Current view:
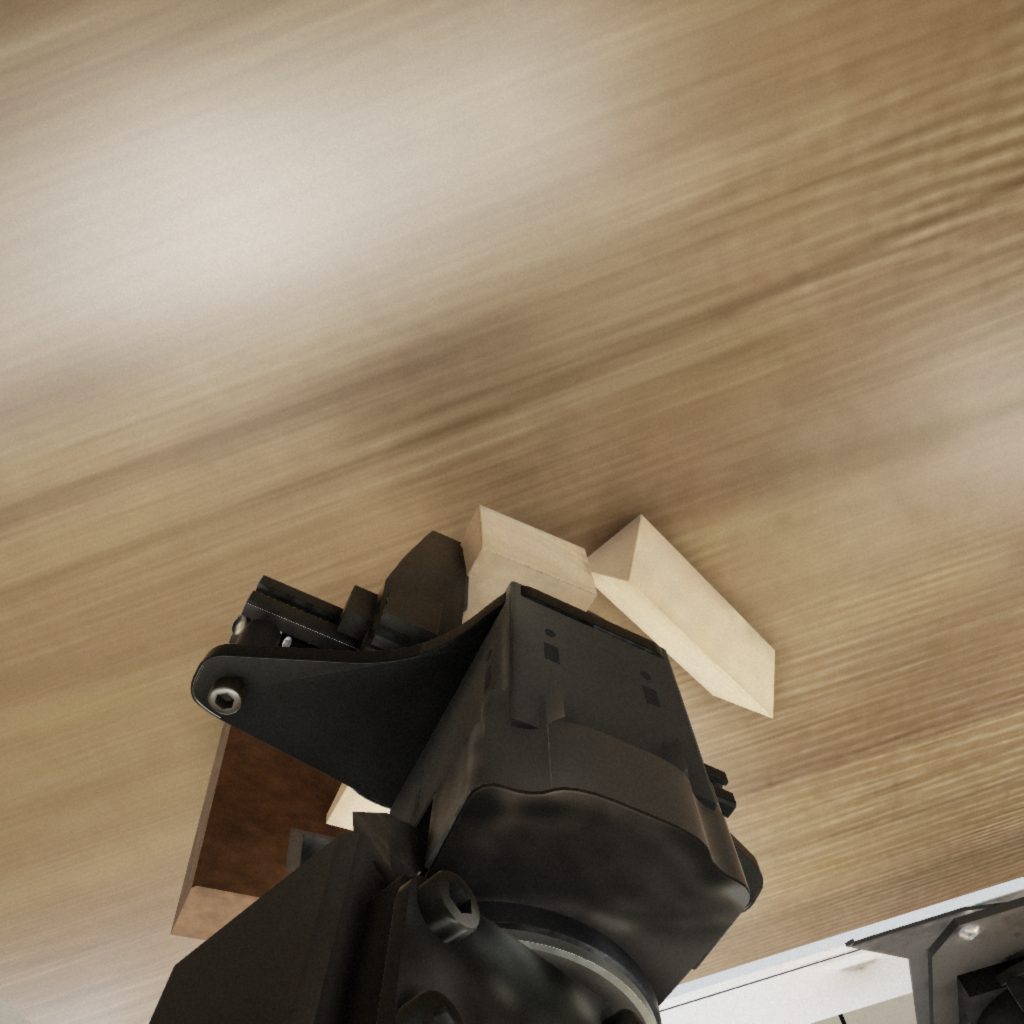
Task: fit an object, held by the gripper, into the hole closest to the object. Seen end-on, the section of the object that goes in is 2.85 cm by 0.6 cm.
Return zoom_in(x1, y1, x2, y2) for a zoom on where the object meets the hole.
zoom_in(110, 464, 670, 1024)
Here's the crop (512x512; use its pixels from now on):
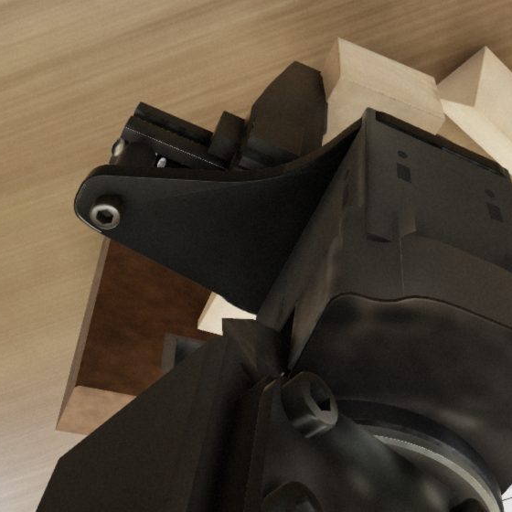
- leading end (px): (244, 338)
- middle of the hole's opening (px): (230, 365)
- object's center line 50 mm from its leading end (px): (319, 205)
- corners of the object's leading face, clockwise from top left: (198, 319), (290, 345), (290, 356), (196, 330)
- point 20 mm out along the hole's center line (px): (256, 320)
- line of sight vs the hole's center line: 42.4°
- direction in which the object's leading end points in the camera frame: [-0.45, 0.83, 0.33]
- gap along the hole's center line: 15 mm
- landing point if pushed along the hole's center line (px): (225, 372)
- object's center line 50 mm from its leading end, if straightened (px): (317, 211)
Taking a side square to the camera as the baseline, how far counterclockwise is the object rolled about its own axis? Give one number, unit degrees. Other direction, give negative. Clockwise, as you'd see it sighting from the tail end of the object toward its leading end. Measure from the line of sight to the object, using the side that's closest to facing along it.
20.0
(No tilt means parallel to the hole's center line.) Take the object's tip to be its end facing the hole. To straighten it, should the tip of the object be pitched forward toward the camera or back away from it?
The tip should be pitched back away from the camera.
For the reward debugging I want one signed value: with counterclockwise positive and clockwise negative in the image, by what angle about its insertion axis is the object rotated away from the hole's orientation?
-3.1°
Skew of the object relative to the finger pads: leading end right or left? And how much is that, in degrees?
left, 0.1°
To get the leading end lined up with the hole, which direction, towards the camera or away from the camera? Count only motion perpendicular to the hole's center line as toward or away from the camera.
away
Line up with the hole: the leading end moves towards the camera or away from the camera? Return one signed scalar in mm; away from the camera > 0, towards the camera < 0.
3
